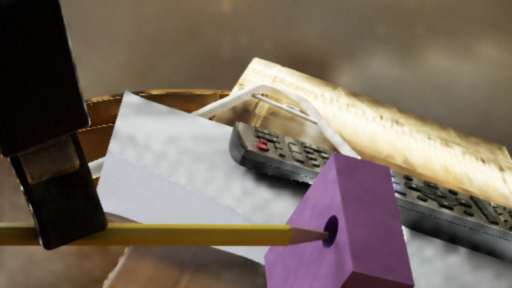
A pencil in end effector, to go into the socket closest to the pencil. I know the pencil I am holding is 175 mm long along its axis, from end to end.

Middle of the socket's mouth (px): [330, 232]
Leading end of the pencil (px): [331, 235]
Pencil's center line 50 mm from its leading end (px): [193, 235]
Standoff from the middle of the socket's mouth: 1.4 mm
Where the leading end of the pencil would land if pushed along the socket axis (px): [335, 236]
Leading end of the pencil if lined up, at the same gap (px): [326, 231]
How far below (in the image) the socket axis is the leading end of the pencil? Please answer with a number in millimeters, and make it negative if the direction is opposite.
1.1
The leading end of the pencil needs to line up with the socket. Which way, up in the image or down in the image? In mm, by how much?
Up, 1.1 mm
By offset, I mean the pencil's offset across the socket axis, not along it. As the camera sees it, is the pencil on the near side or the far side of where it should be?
the near side
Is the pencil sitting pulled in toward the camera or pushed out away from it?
Pulled in toward the camera, 5.2 mm.
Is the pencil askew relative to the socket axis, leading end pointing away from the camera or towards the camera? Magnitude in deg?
Towards, 1.5 degrees
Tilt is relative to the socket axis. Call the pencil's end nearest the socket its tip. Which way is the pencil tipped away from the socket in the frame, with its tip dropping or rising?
rising
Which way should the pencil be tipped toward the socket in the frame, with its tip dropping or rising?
dropping
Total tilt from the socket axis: 12.9 degrees
